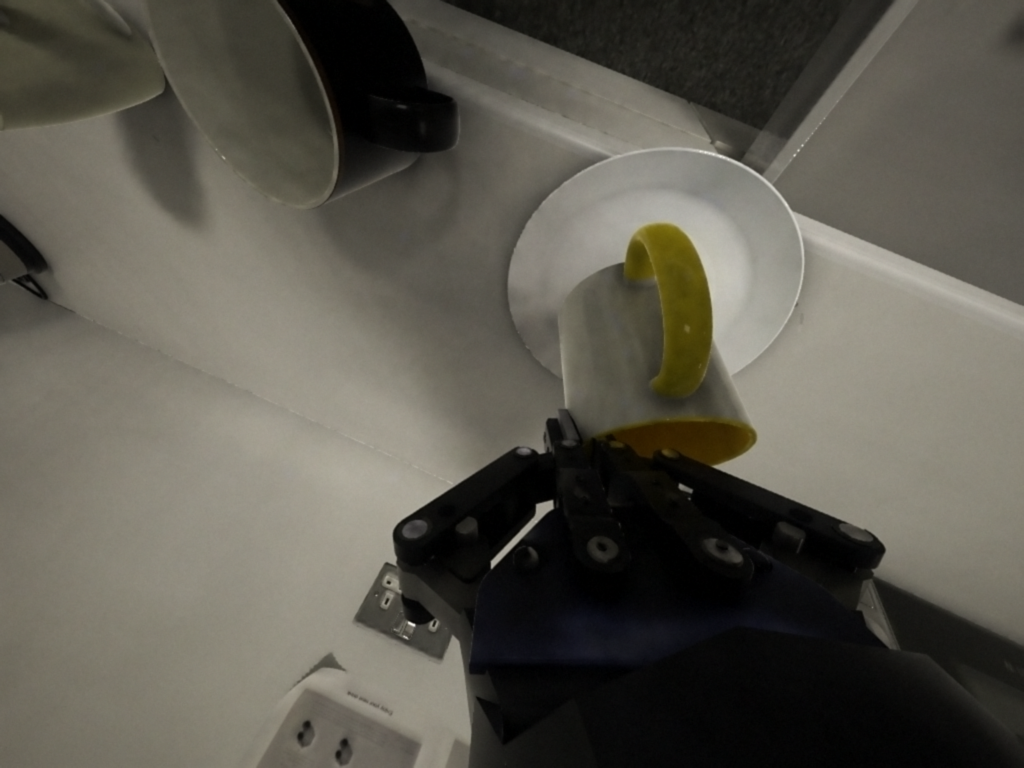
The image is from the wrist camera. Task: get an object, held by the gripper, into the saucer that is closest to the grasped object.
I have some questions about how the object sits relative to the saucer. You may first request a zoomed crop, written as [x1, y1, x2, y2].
[320, 0, 940, 620]
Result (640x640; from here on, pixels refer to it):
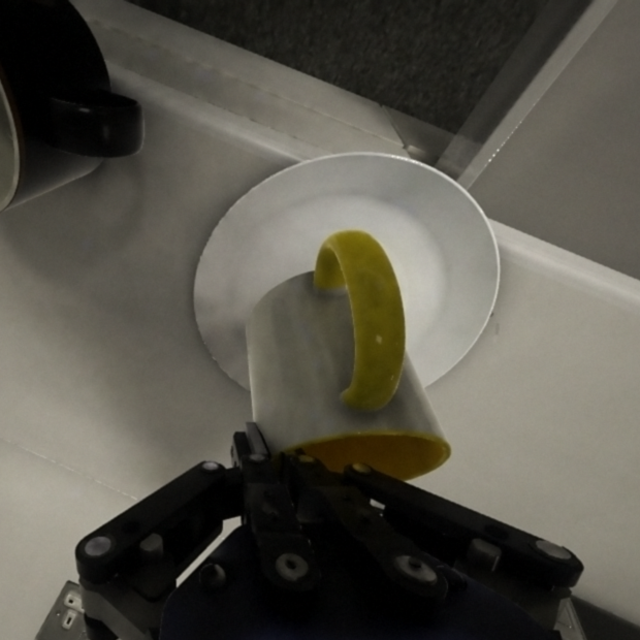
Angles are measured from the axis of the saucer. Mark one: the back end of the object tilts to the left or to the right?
right
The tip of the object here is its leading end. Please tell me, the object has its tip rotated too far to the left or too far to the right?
Too far to the left.
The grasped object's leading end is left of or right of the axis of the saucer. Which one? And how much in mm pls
left, 5.4 mm
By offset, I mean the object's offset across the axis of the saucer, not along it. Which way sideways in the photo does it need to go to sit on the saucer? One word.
right
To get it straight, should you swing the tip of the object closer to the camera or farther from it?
farther
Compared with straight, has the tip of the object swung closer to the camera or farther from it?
closer
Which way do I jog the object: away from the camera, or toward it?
away
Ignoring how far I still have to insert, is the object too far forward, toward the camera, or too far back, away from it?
It's too far forward.
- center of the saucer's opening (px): [319, 318]
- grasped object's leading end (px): [310, 322]
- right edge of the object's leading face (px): [378, 313]
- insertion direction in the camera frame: [0.32, -0.68, 0.66]
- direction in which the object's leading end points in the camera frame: [0.01, -0.85, 0.53]
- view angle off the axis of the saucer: 31°
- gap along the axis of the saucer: 28.1 mm
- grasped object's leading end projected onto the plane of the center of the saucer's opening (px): [313, 300]
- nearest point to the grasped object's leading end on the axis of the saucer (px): [316, 340]
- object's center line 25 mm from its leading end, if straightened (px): [306, 345]
